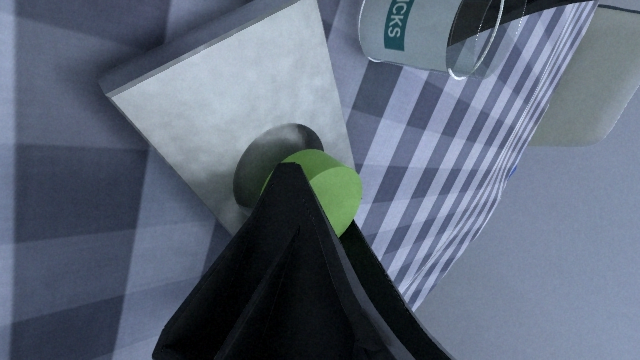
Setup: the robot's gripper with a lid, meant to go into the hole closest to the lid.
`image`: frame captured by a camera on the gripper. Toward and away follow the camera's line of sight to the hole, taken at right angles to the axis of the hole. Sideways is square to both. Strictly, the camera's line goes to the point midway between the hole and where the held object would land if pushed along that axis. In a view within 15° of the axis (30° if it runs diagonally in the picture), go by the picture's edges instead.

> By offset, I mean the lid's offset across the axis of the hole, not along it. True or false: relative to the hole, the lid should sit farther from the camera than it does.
False
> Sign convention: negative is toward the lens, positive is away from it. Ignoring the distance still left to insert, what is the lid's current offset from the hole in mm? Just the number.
13.9
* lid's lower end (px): (300,192)
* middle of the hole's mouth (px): (283,175)
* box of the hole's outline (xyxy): [232, 123, 324, 220]
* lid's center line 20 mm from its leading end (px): (324,211)
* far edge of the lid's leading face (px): (322,208)
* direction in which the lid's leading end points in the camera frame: [-0.62, -0.44, 0.65]
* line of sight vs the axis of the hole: 43 degrees
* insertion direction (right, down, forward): [-0.63, -0.43, 0.64]
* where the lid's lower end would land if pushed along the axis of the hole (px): (296,189)
